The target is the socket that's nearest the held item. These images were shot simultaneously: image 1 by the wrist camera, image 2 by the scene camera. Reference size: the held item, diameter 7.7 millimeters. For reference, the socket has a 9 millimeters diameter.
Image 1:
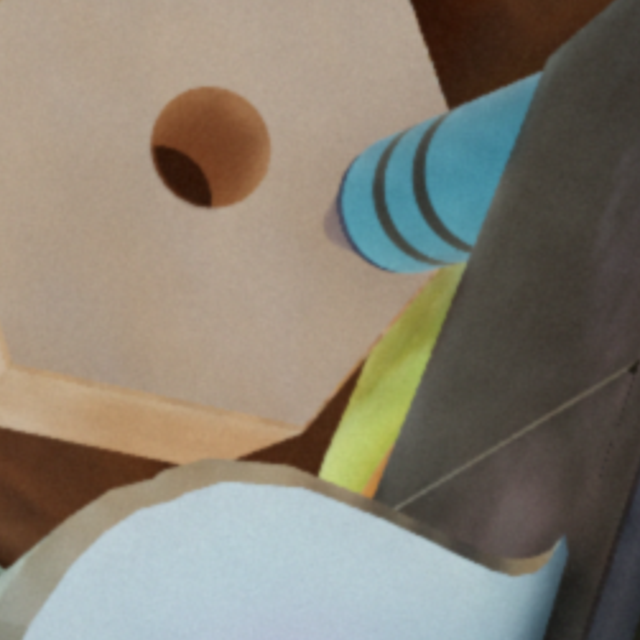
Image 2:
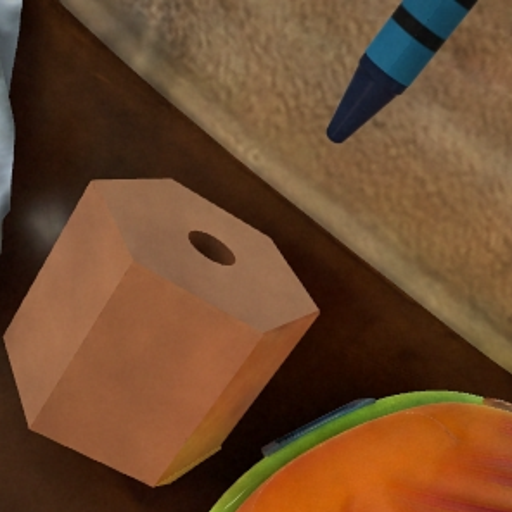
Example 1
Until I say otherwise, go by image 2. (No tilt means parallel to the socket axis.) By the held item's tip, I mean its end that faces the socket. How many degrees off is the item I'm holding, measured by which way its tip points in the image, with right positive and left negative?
-3°
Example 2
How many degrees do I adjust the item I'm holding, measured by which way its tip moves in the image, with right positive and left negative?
3°
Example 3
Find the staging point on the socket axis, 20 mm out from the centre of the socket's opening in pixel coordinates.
(278, 147)
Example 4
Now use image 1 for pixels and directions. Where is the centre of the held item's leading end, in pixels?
(342, 224)
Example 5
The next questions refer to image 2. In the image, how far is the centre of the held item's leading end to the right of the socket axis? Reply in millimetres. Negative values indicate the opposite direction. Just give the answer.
+5.8
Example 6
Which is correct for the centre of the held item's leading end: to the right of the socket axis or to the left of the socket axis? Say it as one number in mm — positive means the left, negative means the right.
-5.8
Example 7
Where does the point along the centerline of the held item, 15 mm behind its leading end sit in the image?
(399, 52)
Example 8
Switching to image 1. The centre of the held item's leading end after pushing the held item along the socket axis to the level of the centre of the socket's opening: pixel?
(241, 293)
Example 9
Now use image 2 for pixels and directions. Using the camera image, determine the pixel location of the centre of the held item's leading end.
(331, 140)
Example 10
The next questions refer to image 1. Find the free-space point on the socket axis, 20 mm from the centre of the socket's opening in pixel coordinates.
(276, 82)
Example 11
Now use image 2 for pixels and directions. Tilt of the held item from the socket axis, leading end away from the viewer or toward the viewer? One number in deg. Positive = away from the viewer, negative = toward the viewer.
+4
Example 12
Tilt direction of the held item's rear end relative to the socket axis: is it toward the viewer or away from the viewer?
Toward
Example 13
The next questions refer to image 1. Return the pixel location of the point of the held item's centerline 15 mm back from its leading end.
(422, 198)
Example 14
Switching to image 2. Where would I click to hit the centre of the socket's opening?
(212, 247)
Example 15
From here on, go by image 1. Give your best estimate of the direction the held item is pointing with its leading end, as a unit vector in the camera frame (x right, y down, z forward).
[-0.32, 0.20, 0.93]
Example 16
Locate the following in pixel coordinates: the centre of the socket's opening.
(211, 146)
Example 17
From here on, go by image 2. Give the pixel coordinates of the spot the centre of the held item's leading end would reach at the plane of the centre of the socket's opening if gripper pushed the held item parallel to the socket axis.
(230, 287)
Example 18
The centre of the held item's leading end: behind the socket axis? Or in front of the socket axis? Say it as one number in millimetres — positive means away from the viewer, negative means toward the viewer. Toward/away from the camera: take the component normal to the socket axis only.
-9.1
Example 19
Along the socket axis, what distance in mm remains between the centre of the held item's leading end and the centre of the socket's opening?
27.6 mm
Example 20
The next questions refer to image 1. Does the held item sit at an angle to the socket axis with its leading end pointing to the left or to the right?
Left
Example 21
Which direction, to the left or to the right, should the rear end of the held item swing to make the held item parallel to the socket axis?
Left
